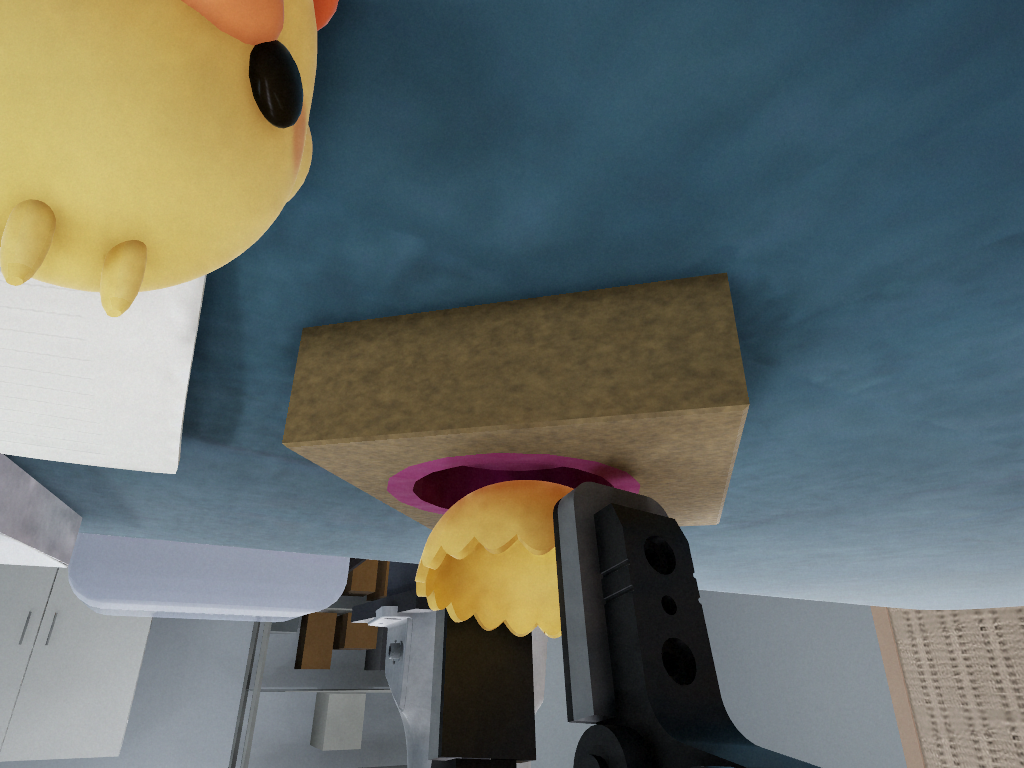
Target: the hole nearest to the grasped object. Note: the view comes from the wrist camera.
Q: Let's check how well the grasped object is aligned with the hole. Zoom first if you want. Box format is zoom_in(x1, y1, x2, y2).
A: zoom_in(210, 328, 650, 768)
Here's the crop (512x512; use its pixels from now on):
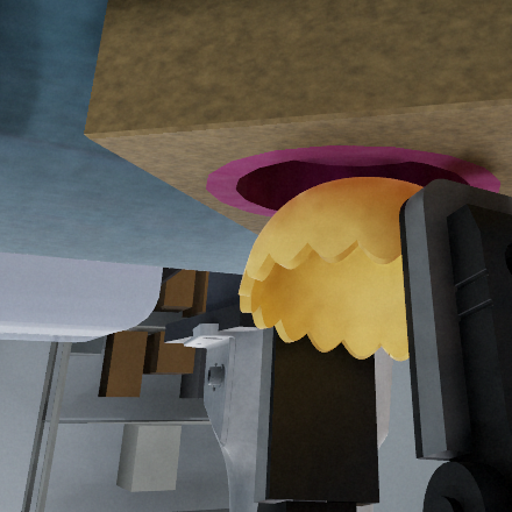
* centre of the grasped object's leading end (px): (376, 211)
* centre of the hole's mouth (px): (353, 192)
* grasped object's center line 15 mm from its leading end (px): (371, 285)
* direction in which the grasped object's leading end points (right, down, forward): [0.08, -0.76, 0.65]
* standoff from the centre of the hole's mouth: 4 mm
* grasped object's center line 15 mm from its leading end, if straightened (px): (377, 292)
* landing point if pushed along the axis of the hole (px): (376, 192)
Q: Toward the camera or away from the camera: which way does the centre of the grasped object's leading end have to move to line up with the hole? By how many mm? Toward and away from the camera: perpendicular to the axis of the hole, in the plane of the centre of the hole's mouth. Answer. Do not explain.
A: 0 mm
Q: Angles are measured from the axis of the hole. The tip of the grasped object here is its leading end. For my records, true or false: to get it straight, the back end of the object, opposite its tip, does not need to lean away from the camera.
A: False
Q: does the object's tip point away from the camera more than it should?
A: yes
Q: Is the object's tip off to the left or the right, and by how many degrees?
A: The right, 3.9°
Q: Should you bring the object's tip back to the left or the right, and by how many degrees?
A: The left, 3.9°
